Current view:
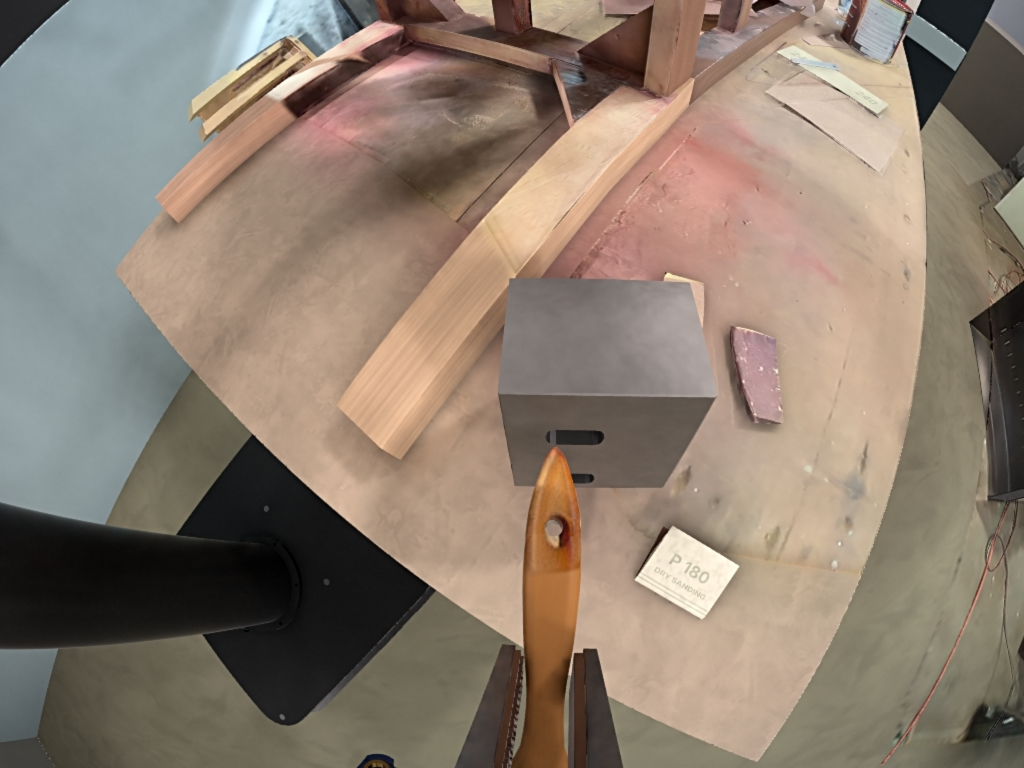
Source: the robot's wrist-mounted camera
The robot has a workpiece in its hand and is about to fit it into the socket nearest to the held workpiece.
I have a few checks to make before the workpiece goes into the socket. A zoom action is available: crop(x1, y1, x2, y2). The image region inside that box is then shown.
crop(410, 370, 690, 650)
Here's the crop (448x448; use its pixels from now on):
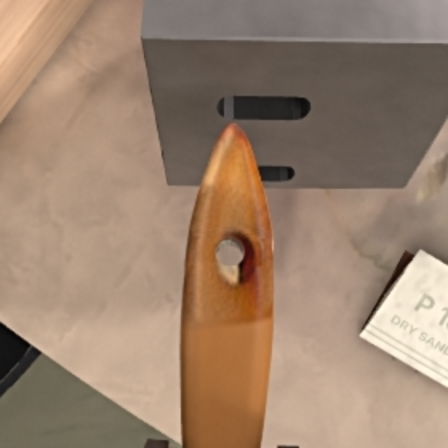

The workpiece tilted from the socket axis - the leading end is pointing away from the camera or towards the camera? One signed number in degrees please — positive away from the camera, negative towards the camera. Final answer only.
-5

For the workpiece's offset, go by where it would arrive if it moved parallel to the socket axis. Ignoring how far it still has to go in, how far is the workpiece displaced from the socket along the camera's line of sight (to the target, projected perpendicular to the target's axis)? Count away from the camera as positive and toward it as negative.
-6.6 mm

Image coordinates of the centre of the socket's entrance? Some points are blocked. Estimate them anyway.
[263, 108]

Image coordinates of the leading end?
[233, 124]

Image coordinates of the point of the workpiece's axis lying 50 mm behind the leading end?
[226, 334]

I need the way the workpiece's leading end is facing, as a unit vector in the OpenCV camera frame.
[0.06, -0.87, 0.49]

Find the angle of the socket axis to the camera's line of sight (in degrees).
63°

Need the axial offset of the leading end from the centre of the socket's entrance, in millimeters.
7.9 mm

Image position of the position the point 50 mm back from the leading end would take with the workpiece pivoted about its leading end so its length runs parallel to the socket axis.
[226, 331]

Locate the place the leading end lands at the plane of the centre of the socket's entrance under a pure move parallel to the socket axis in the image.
[233, 96]
